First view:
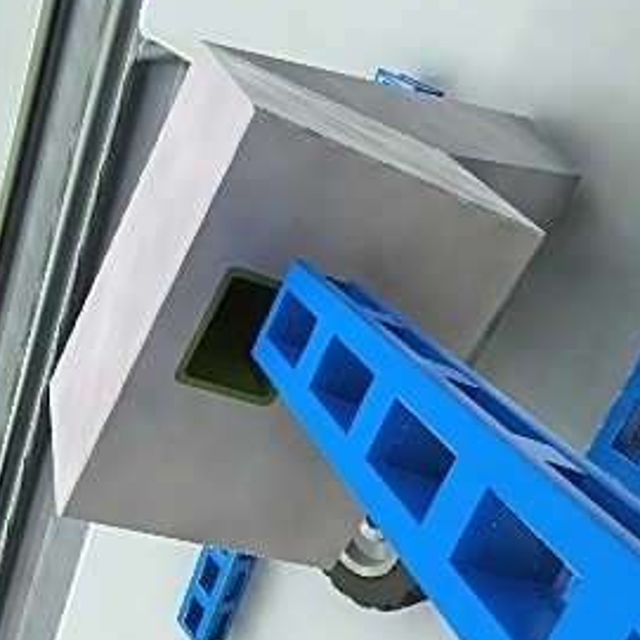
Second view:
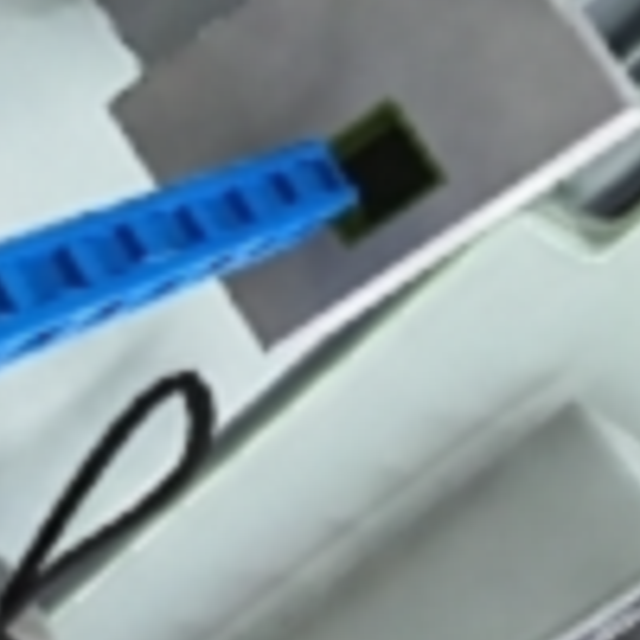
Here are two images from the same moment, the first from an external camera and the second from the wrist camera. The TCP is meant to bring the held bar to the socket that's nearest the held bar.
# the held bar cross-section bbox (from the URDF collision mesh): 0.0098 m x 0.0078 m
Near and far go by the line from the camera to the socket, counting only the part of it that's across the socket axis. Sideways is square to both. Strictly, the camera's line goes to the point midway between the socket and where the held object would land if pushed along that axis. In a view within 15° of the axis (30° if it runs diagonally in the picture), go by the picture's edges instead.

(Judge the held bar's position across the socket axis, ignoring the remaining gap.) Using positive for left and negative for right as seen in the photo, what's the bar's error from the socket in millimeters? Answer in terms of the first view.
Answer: -6 mm
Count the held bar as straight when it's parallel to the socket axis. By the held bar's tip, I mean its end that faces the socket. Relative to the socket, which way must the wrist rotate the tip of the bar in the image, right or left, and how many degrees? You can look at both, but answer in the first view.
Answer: Right, 6 degrees
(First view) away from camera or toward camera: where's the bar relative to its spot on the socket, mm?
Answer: toward camera, 2 mm
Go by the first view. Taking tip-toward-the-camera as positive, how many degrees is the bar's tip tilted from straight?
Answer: -8 degrees
